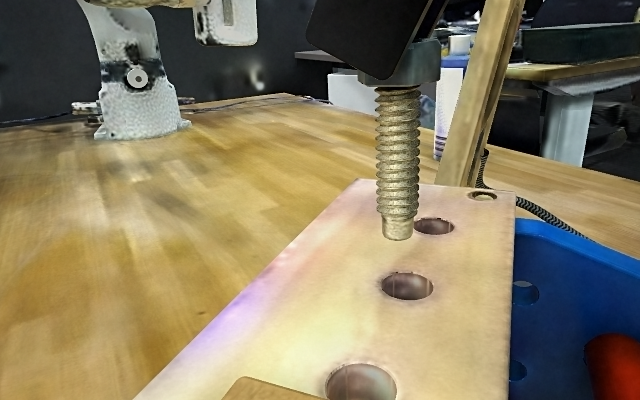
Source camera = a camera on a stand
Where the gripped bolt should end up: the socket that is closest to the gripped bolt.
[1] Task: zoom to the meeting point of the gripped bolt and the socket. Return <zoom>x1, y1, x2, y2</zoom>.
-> <zoom>260, 80, 510, 330</zoom>
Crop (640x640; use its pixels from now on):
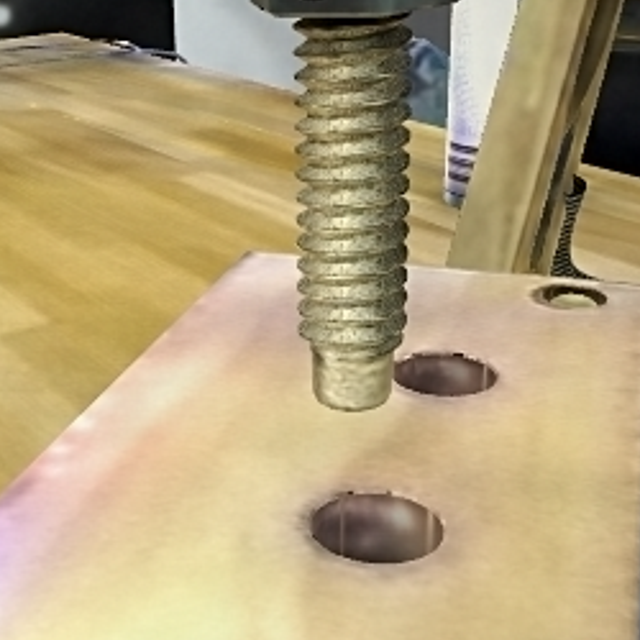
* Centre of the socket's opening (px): (376, 524)
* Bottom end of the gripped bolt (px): (351, 396)
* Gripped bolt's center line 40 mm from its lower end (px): (352, 21)
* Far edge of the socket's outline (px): (376, 490)
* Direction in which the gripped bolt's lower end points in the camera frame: [0.06, 0.93, 0.37]
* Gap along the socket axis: 12.9 mm
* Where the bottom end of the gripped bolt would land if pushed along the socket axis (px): (350, 500)
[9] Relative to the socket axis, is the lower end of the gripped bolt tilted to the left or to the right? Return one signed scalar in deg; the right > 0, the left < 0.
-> 1
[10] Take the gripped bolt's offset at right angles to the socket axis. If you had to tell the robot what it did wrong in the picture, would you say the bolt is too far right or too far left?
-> I'd say it's too far left.
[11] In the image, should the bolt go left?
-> No
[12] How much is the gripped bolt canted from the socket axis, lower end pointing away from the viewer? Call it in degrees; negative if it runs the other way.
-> 0
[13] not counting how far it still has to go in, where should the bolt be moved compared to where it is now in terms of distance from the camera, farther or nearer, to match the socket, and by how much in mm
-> nearer, 4.8 mm
